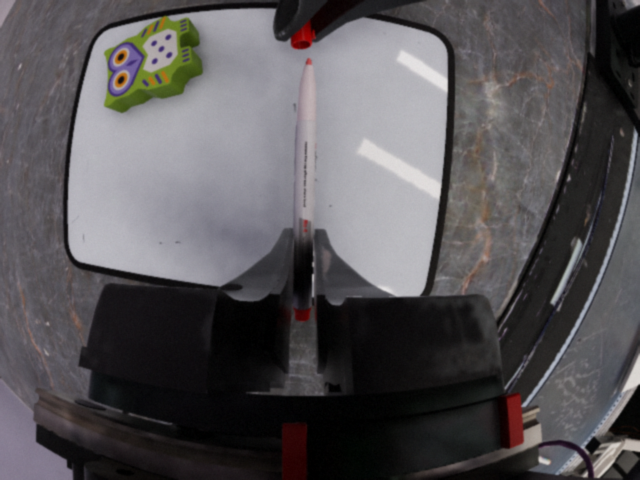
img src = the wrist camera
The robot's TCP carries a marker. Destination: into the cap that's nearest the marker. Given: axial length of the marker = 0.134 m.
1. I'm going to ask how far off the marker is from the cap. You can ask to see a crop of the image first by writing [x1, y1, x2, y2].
[270, 0, 380, 110]
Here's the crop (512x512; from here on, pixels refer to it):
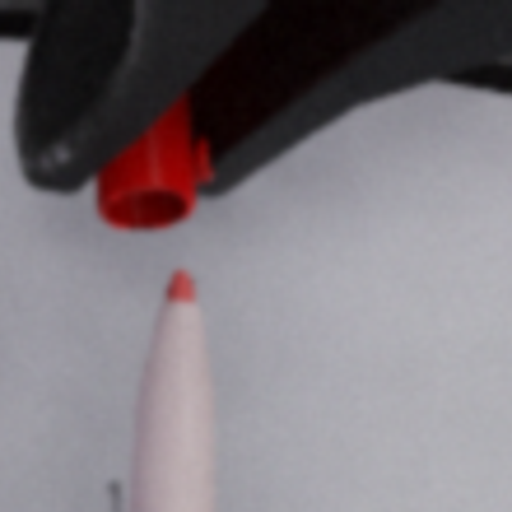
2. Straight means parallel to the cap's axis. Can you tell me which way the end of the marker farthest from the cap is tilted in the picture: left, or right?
Left
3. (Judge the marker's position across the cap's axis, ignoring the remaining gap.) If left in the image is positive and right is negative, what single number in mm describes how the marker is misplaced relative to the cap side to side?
-3.2 mm
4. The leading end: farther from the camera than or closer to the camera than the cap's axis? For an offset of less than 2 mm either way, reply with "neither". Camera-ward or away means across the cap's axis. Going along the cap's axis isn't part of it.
Closer
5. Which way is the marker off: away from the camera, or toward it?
toward
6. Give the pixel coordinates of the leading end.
(182, 271)
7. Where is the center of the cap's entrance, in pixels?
(146, 209)
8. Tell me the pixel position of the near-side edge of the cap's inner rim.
(145, 190)
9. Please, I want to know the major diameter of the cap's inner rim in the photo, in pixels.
82 px
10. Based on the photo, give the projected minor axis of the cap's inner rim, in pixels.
37 px
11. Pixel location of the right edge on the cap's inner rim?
(188, 206)
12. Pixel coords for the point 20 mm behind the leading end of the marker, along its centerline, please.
(174, 447)
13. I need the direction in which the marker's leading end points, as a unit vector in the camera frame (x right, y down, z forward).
[0.03, -0.97, -0.25]
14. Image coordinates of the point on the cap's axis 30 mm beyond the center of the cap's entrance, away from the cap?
(165, 455)
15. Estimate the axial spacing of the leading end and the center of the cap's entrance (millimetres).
10.2 mm
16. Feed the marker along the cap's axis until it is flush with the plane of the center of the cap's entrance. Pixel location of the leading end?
(175, 190)
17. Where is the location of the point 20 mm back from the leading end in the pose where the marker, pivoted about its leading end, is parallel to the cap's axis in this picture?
(195, 443)
